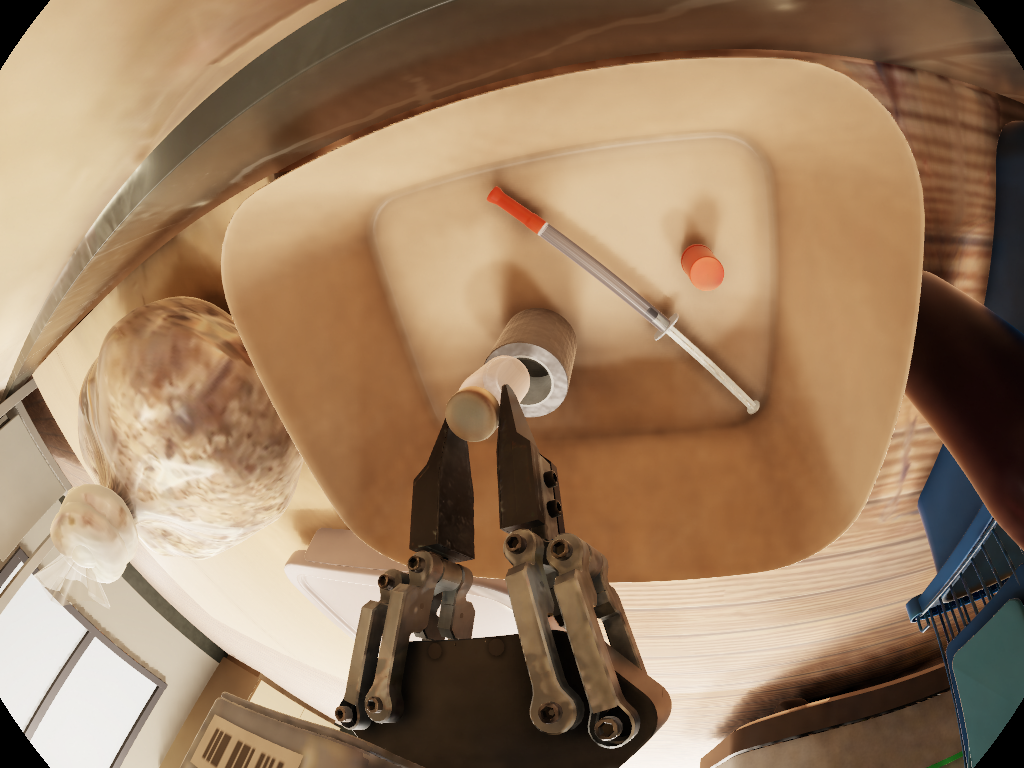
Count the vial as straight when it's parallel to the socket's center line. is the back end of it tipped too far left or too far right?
left
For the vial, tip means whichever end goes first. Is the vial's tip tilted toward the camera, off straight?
No.
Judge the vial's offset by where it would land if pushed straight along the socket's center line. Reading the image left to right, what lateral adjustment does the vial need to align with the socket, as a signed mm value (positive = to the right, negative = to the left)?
+8.2 mm
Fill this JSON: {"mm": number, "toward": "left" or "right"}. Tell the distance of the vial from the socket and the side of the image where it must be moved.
{"mm": 8.2, "toward": "right"}
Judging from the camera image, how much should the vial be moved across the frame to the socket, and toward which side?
8.2 mm toward the right
